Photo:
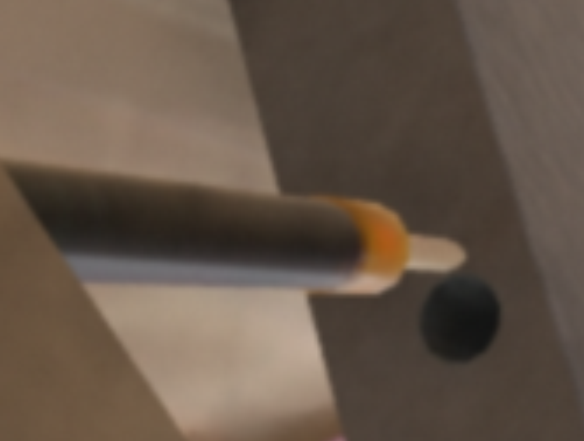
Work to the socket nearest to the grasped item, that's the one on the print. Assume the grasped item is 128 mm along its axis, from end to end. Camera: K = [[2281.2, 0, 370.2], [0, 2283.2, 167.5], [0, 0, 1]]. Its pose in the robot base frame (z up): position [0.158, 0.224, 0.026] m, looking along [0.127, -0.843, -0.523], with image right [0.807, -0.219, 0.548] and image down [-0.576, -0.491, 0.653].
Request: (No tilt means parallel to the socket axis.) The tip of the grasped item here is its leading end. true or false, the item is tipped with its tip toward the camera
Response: false

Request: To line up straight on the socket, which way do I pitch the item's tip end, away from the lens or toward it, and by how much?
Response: Toward the lens, 14.8°

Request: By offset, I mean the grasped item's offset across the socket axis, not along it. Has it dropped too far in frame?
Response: No

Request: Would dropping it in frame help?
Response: Yes

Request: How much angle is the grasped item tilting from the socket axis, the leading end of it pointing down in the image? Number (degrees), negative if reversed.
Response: -5.8

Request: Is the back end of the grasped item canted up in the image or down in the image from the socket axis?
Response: down

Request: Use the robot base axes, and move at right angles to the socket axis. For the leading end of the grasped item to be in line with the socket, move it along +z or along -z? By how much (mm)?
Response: 3 mm +z

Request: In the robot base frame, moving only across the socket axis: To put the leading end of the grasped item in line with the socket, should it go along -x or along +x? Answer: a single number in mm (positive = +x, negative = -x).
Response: -3

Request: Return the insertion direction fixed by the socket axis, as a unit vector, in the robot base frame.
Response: [0.37, -0.93, 0.00]

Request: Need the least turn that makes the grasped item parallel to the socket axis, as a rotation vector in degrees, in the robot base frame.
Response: [-15, -6, 1]
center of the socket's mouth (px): x=459, y=318
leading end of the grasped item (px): x=459, y=256
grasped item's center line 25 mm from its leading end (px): x=346, y=247
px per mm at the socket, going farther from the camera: 11.5
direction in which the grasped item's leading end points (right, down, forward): [0.33, 0.06, 0.94]
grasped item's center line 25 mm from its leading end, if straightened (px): x=279, y=177
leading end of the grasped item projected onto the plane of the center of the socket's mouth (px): x=472, y=261
